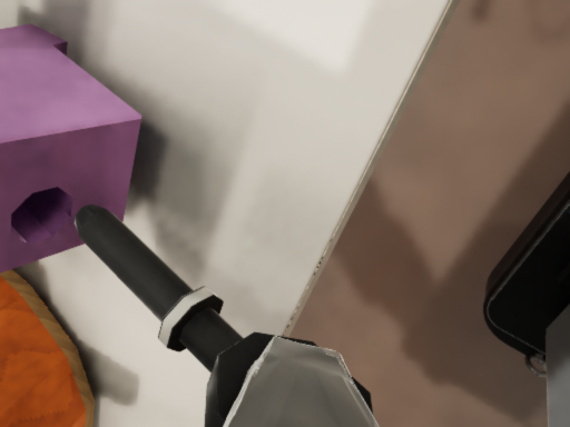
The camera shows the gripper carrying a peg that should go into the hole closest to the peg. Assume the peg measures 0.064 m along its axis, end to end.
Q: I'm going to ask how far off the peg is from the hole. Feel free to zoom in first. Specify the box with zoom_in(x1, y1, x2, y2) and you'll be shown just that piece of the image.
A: zoom_in(0, 140, 270, 410)
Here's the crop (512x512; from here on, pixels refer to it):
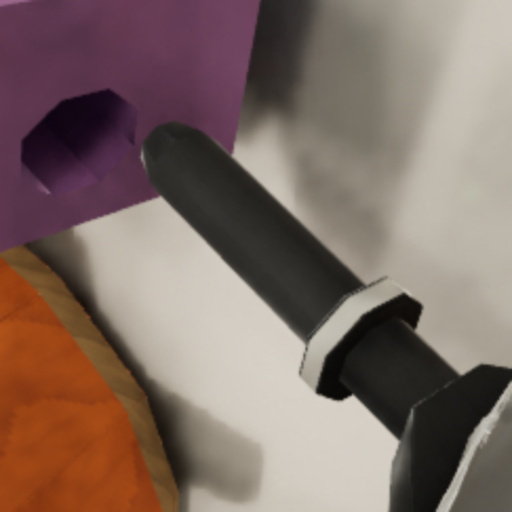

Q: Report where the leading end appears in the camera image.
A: (162, 140)

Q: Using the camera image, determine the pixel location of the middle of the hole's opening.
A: (80, 143)

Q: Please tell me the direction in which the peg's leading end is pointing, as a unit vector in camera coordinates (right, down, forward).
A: [-0.72, -0.56, 0.41]

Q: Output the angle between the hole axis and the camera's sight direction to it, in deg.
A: 48 degrees

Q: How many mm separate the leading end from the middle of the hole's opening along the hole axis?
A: 9 mm

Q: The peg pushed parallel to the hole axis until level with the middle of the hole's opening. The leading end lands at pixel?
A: (110, 90)

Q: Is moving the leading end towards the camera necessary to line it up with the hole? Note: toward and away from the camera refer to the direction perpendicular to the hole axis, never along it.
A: no

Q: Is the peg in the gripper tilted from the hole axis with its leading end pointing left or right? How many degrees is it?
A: 0 degrees

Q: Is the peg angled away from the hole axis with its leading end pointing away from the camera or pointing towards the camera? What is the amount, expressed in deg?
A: 0 degrees
